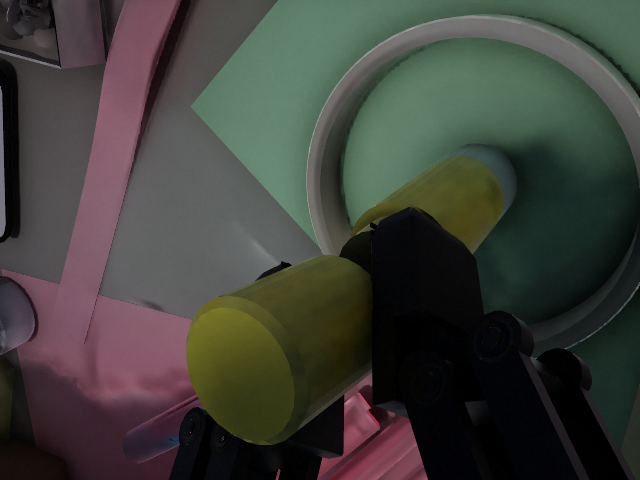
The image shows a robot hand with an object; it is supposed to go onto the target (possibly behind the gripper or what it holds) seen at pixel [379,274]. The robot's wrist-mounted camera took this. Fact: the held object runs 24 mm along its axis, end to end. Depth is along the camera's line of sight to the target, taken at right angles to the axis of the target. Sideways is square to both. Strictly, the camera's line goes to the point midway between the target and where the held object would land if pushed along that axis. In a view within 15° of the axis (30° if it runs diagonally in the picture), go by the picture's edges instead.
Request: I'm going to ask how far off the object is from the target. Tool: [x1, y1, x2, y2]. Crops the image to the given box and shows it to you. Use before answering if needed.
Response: [230, 180, 530, 480]
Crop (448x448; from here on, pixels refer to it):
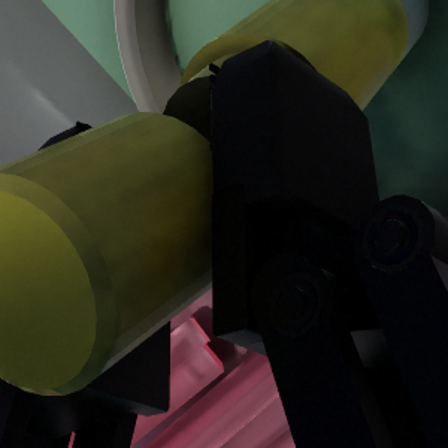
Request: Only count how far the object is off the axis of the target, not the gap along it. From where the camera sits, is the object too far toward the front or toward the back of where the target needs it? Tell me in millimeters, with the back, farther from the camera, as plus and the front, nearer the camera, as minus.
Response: +3.3 mm
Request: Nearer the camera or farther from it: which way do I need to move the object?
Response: Nearer the camera.
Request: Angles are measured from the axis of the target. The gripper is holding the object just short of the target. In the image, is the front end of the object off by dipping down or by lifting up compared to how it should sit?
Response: down
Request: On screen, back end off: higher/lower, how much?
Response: Higher, 8°
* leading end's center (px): (157, 205)
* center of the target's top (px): (223, 141)
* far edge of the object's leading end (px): (104, 256)
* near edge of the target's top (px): (268, 98)
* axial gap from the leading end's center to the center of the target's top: 13.3 mm
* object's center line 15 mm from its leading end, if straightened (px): (87, 272)
